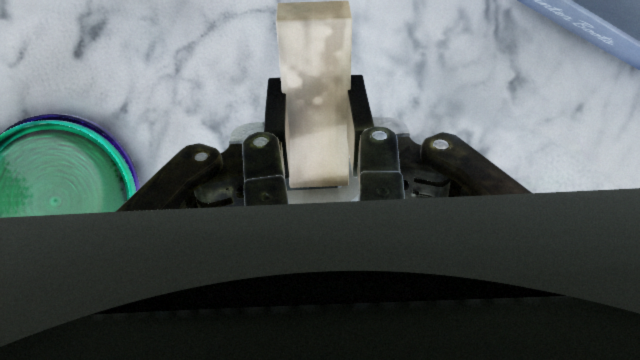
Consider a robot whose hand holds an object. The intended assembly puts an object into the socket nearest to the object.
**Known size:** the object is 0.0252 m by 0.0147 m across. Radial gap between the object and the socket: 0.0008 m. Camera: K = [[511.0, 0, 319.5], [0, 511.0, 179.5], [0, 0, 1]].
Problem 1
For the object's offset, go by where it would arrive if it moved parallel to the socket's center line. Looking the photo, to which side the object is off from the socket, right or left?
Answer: Right

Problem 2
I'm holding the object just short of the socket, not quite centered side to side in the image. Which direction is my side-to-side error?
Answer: Rightward.

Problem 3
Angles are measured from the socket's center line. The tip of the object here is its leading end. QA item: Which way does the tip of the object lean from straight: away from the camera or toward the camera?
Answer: The tip leans 5° away from the camera.

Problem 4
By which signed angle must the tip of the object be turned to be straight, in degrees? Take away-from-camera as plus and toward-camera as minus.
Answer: -5°
